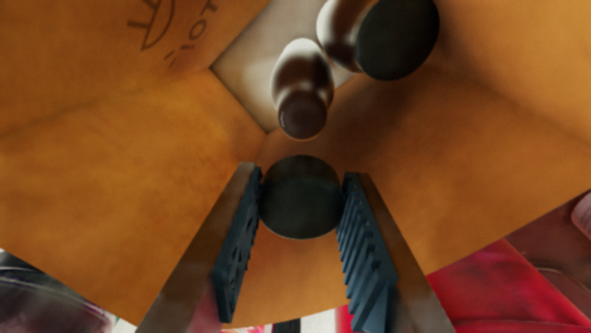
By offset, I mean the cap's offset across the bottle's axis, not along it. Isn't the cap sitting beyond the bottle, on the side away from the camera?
Yes
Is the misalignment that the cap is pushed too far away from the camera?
Yes
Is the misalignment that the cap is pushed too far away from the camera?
Yes
